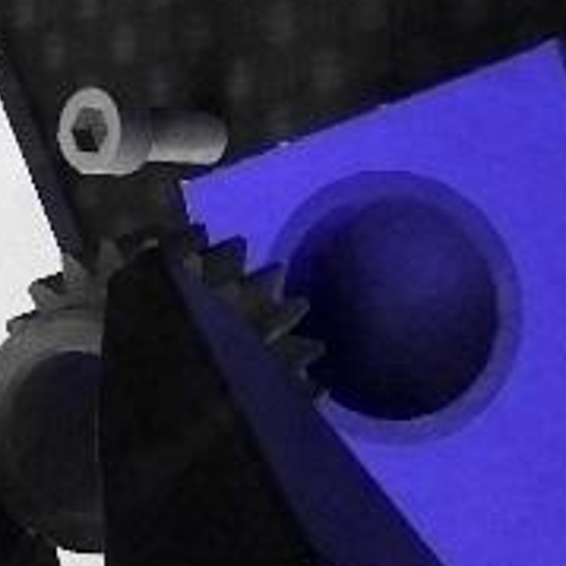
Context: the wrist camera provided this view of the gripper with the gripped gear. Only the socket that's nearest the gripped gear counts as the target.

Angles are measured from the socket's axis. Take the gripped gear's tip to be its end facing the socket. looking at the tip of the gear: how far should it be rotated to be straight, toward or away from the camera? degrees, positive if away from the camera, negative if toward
-2°
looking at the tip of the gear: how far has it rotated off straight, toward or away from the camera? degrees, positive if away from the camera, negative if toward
+2°
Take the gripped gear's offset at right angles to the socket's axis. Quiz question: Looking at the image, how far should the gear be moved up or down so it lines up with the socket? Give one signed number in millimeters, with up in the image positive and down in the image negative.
+1.5 mm
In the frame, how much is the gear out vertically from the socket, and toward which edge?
1.5 mm, toward the bottom edge
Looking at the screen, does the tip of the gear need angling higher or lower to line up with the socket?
Lower
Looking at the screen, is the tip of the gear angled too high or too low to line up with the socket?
Too high
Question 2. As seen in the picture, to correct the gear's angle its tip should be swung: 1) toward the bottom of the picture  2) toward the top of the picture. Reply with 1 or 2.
1
